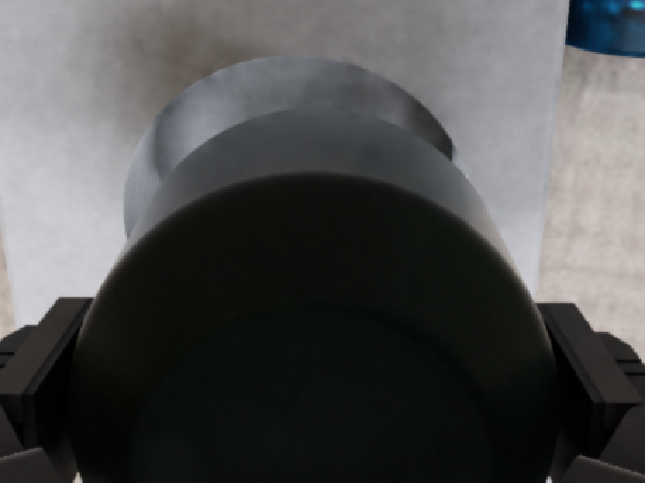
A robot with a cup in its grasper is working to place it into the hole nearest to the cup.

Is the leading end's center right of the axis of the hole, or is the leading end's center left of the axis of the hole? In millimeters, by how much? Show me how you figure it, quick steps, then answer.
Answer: Leading end at (316, 297), hole at (296, 222)
Gap along the axis ≈ 23.7 mm
Pushed straight in, it lands at (318, 239)
Its miss has a component of 23.3 px right
Scale that way ≈ 4.48 px/mm
Offset = 23.3 / 4.48 = 5.2 mm
So: Right, 5.2 mm
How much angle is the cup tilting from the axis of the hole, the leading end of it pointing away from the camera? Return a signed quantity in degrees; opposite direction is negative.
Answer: 13
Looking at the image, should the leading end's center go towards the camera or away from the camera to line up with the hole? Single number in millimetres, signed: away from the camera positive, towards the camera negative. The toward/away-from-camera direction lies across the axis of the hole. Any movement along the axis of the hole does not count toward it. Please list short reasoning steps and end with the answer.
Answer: Leading end at (316, 297), hole at (296, 222)
Gap along the axis ≈ 23.7 mm
Pushed straight in, it lands at (318, 239)
Its miss has a component of 15.3 px away from the camera
Scale that way ≈ 3.95 px/mm
Offset = 15.3 / 3.95 = 3.9 mm
So: -3.9
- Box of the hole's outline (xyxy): [124, 55, 472, 366]
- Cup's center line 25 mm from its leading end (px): (314, 347)
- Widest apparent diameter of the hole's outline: 349 px
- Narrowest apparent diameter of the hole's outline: 308 px
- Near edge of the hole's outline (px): (307, 55)
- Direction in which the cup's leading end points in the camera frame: [0.01, -0.17, 0.99]
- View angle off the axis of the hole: 28°
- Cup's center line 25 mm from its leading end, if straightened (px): (312, 377)
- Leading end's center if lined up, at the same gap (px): (291, 279)
